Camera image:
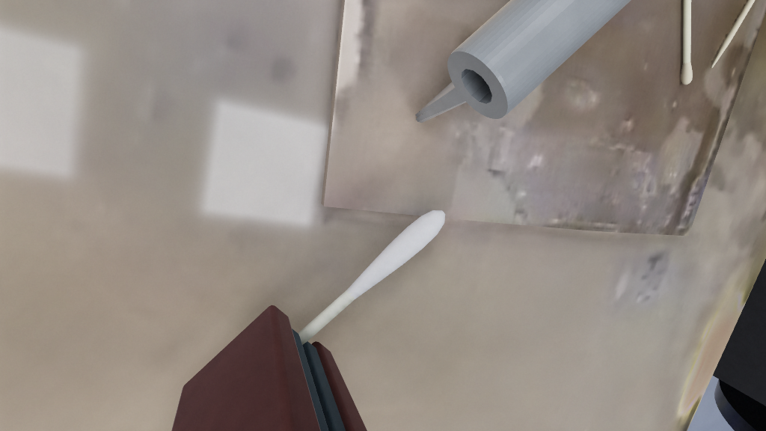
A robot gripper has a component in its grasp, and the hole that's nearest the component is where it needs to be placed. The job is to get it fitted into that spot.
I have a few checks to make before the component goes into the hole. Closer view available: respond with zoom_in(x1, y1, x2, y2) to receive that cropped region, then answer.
zoom_in(270, 0, 630, 360)
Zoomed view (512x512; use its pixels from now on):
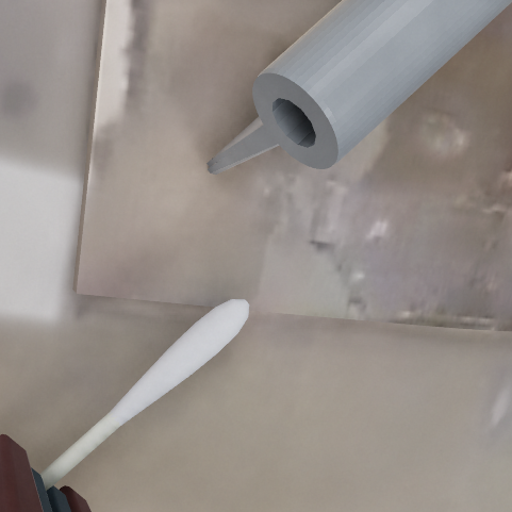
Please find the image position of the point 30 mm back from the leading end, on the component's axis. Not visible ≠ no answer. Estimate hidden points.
(71, 458)
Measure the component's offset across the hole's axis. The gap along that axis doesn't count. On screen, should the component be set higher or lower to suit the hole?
higher
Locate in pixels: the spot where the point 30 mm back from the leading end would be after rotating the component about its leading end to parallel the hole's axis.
(73, 464)
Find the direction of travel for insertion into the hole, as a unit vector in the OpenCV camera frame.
[0.73, -0.67, 0.08]
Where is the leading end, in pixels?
(246, 302)
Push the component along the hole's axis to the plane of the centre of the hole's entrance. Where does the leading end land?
(322, 231)
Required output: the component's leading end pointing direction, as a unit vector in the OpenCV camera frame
[0.75, -0.66, 0.04]
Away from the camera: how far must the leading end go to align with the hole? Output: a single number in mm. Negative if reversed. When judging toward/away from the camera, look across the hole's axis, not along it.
-14
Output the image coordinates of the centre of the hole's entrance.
(293, 123)
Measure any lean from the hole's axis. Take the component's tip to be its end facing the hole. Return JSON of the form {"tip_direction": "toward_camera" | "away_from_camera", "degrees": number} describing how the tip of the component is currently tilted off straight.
{"tip_direction": "toward_camera", "degrees": 2}
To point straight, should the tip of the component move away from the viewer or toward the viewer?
away
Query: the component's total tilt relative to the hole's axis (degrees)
3°
